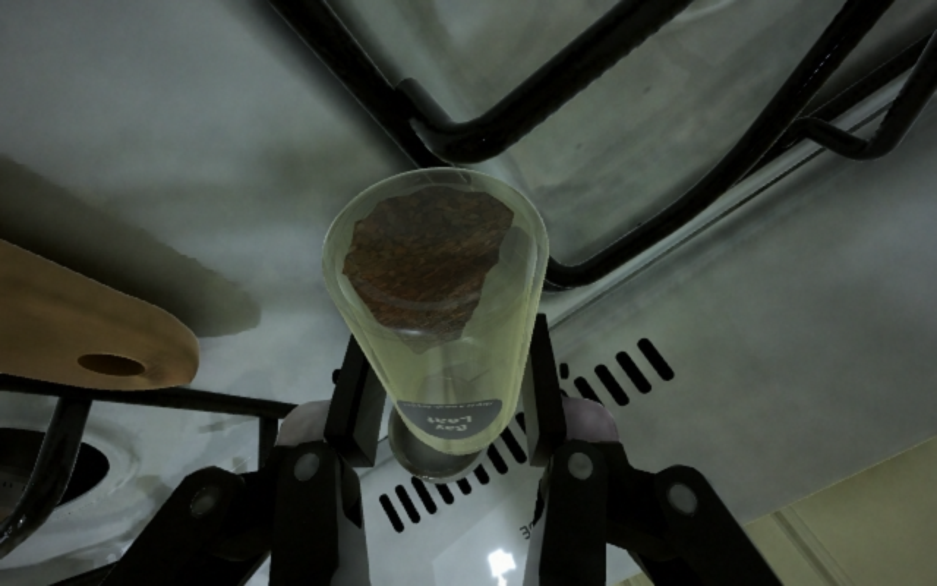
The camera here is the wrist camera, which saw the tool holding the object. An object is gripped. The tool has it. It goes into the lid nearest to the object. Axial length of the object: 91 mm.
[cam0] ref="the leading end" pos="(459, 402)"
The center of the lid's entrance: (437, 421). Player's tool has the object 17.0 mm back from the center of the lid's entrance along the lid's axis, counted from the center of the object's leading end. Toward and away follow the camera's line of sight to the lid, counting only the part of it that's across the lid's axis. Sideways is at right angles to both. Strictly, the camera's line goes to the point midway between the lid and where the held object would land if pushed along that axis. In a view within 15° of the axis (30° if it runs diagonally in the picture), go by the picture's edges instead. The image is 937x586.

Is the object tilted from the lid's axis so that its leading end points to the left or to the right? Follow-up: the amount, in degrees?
4 degrees left

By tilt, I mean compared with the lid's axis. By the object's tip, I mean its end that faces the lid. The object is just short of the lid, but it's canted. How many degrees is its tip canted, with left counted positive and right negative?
+4°

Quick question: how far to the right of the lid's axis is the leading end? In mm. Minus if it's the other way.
+11.2
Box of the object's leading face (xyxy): [410, 357, 509, 454]
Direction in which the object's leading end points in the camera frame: [0.04, 0.58, 0.81]
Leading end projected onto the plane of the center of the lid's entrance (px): (465, 415)
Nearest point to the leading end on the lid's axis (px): (429, 408)
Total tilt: 5 degrees
